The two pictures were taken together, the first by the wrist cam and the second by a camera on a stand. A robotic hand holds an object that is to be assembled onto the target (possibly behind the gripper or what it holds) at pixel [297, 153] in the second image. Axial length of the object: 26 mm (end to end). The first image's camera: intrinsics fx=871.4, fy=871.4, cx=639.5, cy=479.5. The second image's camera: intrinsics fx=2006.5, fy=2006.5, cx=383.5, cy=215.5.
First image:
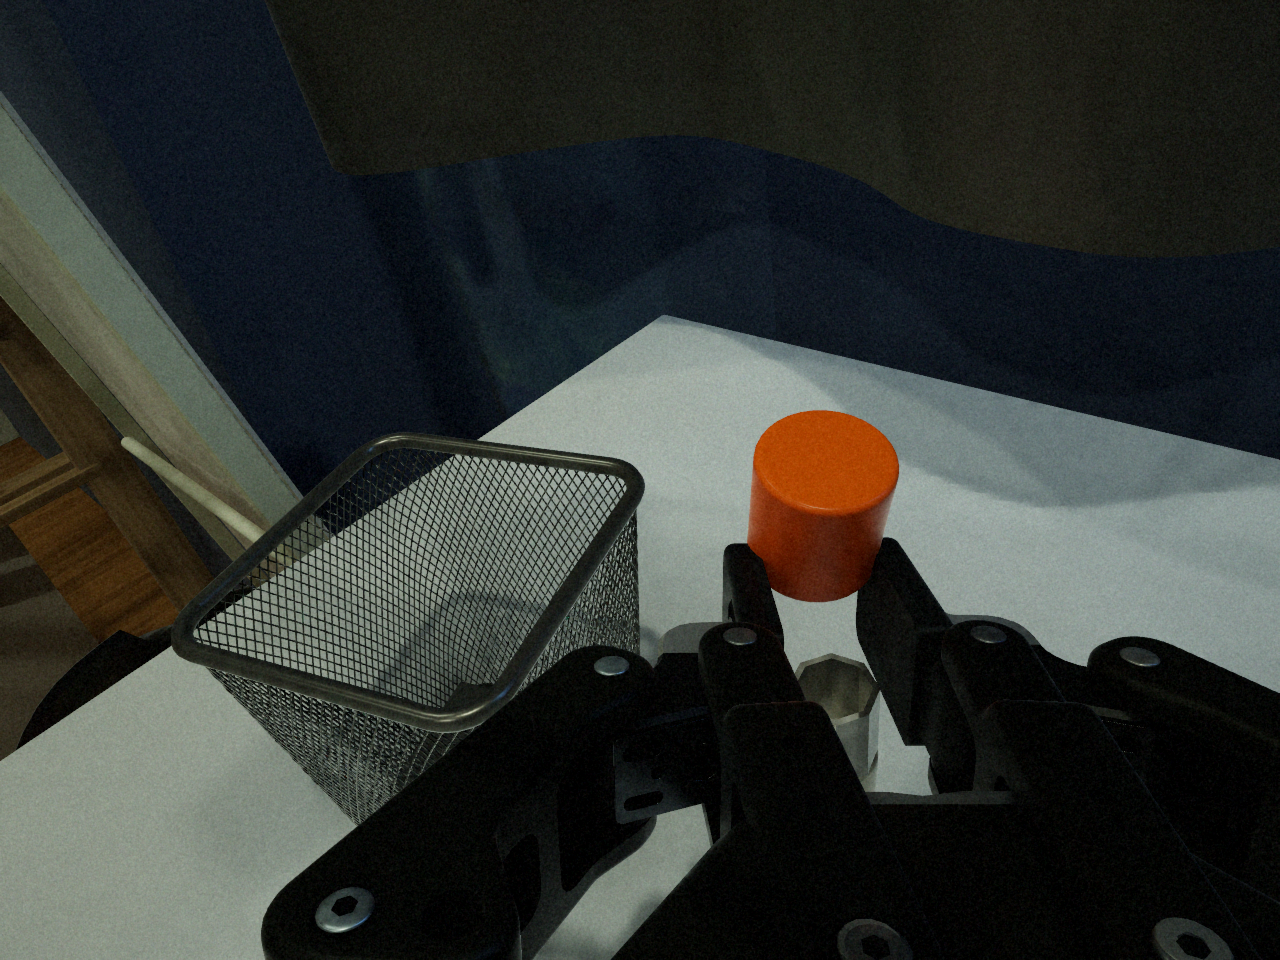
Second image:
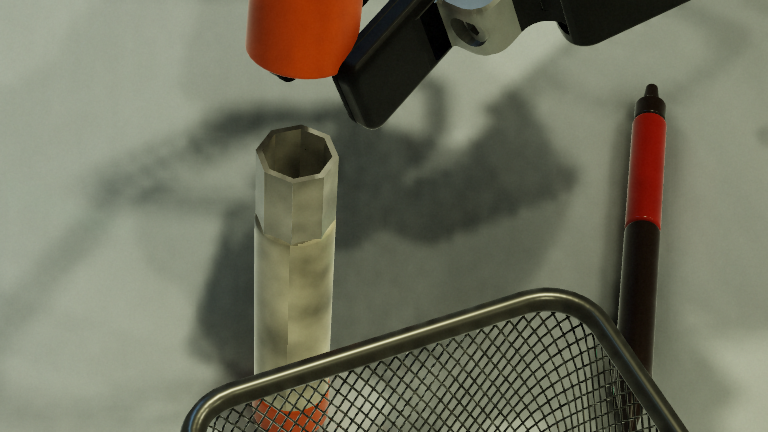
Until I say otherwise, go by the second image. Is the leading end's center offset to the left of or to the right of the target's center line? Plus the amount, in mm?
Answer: 0 mm

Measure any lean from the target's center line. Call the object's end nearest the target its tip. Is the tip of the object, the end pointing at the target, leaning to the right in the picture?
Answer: No

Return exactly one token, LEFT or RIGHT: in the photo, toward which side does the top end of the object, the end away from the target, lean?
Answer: RIGHT

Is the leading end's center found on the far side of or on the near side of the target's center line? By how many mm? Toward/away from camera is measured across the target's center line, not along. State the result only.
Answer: 5 mm to the near side

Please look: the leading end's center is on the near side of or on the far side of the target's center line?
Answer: near side

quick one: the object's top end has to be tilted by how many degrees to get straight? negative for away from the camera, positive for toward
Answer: +12°

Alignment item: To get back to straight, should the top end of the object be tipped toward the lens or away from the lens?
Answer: The top end should be tipped 12° toward the lens.
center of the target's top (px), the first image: (833, 687)
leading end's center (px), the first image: (810, 551)
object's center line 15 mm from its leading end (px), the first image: (819, 500)
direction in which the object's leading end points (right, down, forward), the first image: [0.05, 0.67, 0.74]
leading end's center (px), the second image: (300, 51)
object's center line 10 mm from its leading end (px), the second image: (304, 11)
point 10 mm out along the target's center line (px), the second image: (297, 122)
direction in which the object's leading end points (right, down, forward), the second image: [-0.11, 0.81, 0.58]
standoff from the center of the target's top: 36 mm
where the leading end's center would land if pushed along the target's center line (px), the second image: (297, 167)
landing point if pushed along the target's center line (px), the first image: (815, 676)

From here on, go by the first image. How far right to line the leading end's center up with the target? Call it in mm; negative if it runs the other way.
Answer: 4

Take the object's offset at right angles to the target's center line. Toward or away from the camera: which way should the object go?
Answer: Toward the camera
